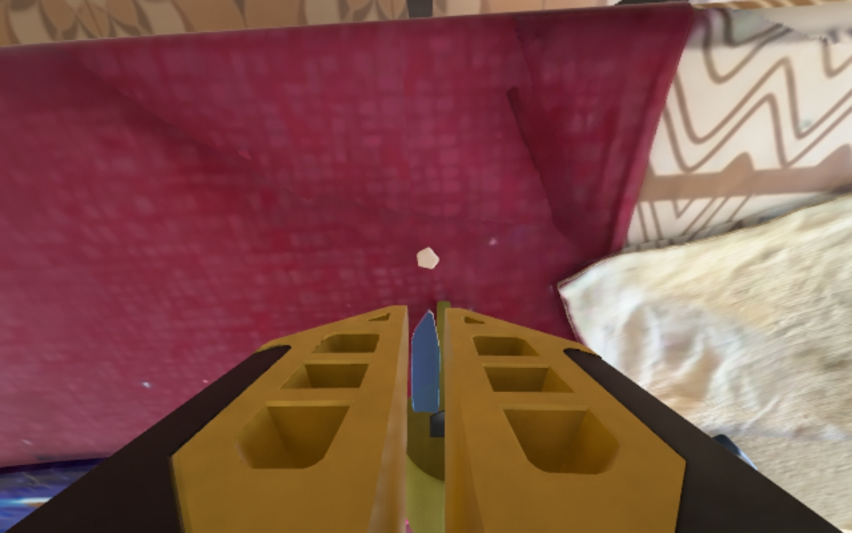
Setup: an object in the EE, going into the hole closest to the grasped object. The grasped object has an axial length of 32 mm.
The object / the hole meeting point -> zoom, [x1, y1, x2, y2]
[340, 310, 500, 470]
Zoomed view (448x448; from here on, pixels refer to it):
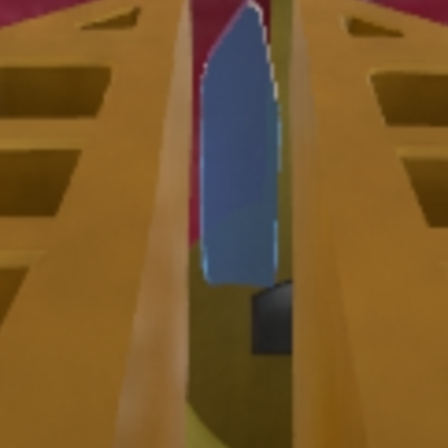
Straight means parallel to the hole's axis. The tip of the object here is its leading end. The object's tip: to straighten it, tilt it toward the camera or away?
Away, by 17°.
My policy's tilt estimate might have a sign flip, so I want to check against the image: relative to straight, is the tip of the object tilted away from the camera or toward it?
The tip is tilted toward the camera.
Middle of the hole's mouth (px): x=314, y=314
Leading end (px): x=240, y=278
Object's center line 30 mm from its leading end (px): x=242, y=17
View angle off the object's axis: 53°
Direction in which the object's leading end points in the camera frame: [-0.01, 0.98, 0.18]
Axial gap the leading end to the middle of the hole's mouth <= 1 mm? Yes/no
No
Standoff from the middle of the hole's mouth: 5.5 mm
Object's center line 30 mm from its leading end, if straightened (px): x=240, y=65
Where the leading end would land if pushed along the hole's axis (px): x=240, y=310
